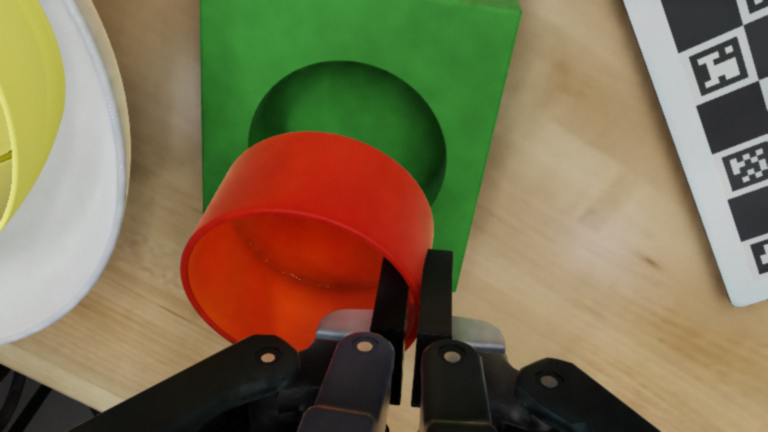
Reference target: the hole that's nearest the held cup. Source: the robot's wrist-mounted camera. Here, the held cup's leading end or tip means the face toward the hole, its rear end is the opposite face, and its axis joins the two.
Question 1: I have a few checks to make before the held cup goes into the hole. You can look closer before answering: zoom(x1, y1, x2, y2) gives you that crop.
zoom(130, 0, 550, 420)
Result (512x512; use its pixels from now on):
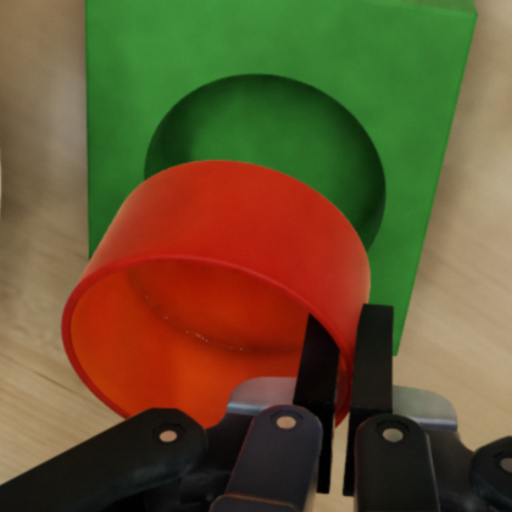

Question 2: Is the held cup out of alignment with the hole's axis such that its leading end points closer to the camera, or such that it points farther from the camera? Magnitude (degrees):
13° closer

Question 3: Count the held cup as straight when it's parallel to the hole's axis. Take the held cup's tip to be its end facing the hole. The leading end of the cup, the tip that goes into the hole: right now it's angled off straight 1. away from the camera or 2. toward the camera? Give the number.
2

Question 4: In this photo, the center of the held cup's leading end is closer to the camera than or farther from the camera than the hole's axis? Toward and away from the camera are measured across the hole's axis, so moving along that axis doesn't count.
farther
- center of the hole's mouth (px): x=263, y=193
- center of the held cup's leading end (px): x=242, y=261
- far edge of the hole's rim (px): x=228, y=288
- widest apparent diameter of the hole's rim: 245 px
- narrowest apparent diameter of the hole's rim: 218 px
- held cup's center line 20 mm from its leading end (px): x=222, y=321
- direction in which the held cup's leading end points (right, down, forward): [0.16, -0.67, 0.72]
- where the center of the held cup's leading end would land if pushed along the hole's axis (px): x=263, y=203
